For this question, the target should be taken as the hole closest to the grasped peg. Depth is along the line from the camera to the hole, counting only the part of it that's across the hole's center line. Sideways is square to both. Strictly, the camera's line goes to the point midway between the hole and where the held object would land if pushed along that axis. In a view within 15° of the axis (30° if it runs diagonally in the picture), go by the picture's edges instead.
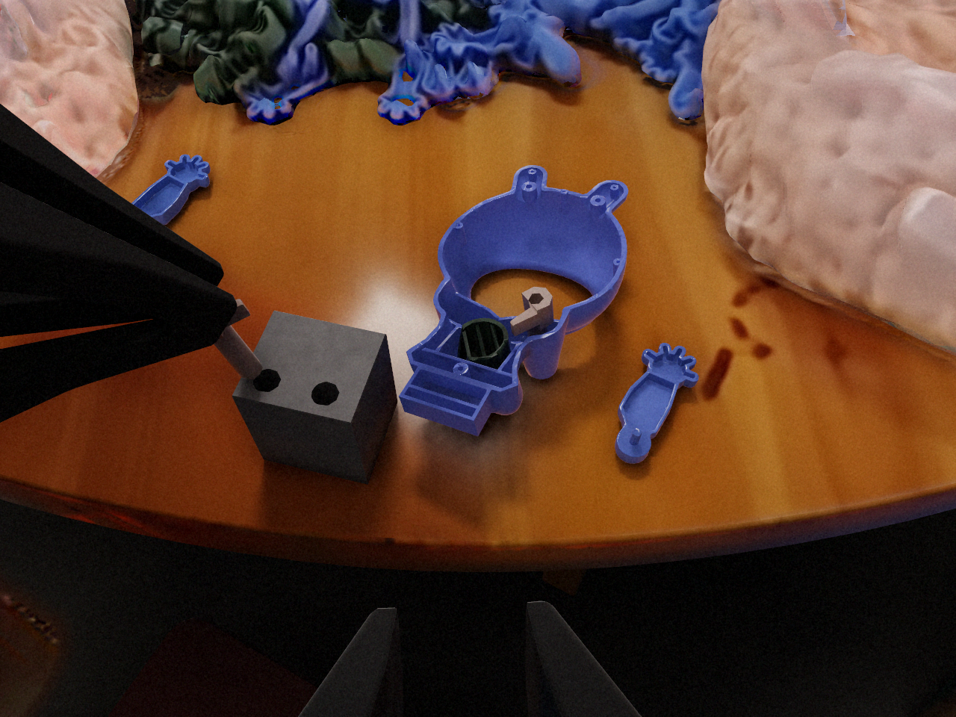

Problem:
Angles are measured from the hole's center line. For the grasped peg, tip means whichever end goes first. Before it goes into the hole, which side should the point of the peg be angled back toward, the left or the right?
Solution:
It should be angled back toward the left.

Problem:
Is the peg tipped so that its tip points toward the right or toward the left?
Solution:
Its tip points toward the right.

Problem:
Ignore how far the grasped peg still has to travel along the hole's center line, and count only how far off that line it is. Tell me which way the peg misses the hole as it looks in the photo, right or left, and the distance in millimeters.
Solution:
Left, 2.7 millimeters

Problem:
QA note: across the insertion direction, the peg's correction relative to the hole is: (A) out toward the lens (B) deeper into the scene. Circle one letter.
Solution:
A

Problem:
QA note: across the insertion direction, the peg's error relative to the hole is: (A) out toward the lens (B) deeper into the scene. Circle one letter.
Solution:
B

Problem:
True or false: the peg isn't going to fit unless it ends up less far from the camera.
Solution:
True
